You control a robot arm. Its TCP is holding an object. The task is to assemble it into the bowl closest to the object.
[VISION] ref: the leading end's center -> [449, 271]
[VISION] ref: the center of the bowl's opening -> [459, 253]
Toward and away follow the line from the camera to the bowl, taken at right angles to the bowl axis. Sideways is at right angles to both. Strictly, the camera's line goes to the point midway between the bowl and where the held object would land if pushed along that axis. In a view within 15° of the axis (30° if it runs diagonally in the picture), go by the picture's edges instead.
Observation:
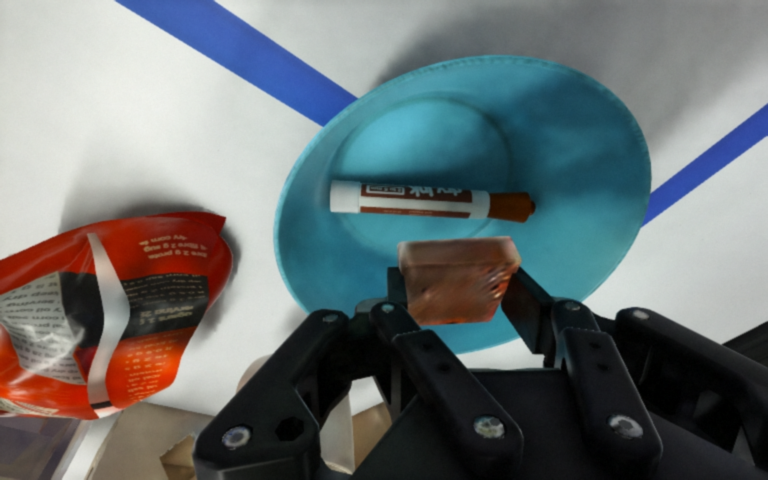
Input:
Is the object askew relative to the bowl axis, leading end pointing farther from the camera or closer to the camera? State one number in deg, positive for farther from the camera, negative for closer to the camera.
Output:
-1.3
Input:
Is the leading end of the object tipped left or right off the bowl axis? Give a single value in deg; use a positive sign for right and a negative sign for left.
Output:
2.1
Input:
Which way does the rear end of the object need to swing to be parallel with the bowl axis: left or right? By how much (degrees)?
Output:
Right, 2.1 degrees
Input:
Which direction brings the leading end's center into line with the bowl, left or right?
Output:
Right
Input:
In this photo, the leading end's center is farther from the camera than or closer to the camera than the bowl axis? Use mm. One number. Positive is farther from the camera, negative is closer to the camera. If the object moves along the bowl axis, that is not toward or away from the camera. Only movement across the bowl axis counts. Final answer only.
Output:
3
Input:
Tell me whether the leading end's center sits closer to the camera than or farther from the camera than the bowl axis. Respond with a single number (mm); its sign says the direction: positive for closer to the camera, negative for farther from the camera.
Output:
-3
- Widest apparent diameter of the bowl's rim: 376 px
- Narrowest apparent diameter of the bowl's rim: 274 px
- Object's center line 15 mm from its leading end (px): [455, 296]
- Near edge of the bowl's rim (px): [405, 82]
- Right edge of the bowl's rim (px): [644, 195]
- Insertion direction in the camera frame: [-0.08, -0.64, 0.76]
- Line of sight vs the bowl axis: 45.0 degrees
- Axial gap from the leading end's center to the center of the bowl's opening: 7 mm
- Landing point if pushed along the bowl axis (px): [446, 261]
